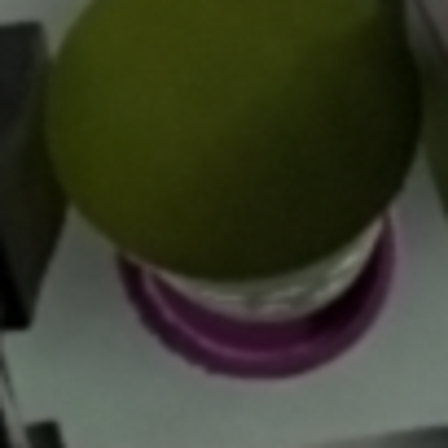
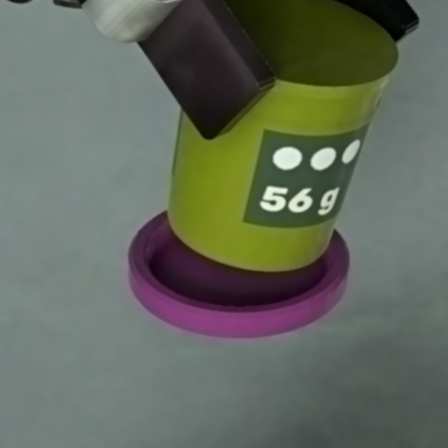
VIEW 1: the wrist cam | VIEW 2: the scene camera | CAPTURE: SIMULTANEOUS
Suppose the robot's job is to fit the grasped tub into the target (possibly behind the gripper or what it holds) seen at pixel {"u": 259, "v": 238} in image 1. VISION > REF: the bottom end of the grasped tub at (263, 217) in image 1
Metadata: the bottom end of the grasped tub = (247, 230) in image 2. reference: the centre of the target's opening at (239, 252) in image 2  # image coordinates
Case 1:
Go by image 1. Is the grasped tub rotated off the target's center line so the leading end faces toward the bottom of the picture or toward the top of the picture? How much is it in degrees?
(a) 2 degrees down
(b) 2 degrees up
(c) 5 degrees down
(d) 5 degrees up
c
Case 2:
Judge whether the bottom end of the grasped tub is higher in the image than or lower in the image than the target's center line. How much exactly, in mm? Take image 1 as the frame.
2.2 mm higher
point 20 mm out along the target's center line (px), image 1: (277, 212)
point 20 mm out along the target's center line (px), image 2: (239, 178)
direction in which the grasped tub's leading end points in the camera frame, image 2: [-0.20, 0.85, 0.49]
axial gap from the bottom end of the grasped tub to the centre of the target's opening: 6.9 mm
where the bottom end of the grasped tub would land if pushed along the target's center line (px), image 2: (246, 255)
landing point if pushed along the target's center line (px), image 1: (258, 226)
